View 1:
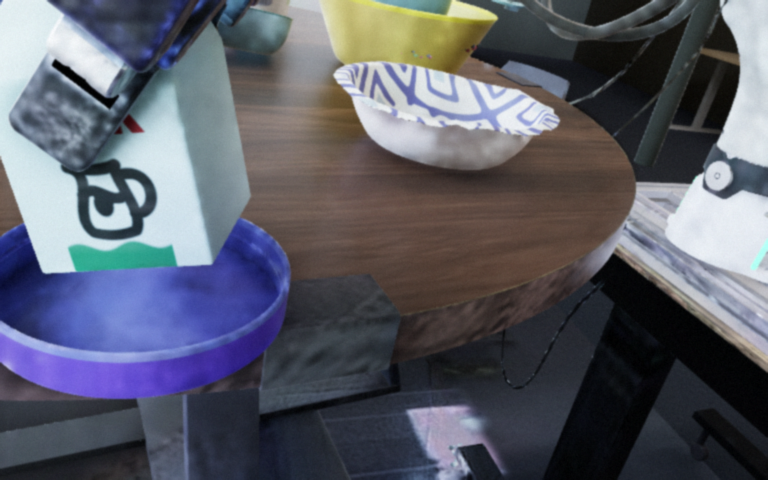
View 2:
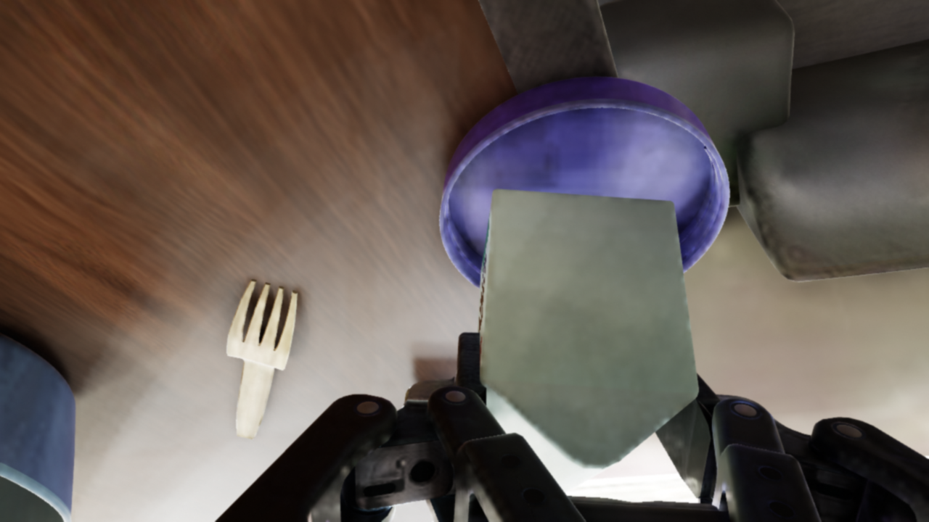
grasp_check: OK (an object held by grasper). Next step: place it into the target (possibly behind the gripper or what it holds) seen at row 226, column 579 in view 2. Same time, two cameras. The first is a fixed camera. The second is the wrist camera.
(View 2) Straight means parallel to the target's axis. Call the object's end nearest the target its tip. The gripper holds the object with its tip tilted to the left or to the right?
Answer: The tip is tilted to the right.

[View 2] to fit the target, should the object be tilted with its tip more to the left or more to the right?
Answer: left

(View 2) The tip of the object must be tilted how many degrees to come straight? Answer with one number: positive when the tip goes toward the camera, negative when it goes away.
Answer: -14°

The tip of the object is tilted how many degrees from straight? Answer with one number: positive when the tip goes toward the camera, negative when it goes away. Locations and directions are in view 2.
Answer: +14°

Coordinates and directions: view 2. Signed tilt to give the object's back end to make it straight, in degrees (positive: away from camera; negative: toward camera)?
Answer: -14°

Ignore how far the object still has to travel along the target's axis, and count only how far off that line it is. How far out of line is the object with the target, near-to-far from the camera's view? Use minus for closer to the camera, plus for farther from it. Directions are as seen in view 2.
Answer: -4 mm

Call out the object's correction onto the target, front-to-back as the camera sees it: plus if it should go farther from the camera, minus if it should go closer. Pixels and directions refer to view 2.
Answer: +4 mm

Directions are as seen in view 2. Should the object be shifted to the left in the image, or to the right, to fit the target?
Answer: It should be shifted to the right.

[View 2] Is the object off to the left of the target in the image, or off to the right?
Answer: It's off to the left.
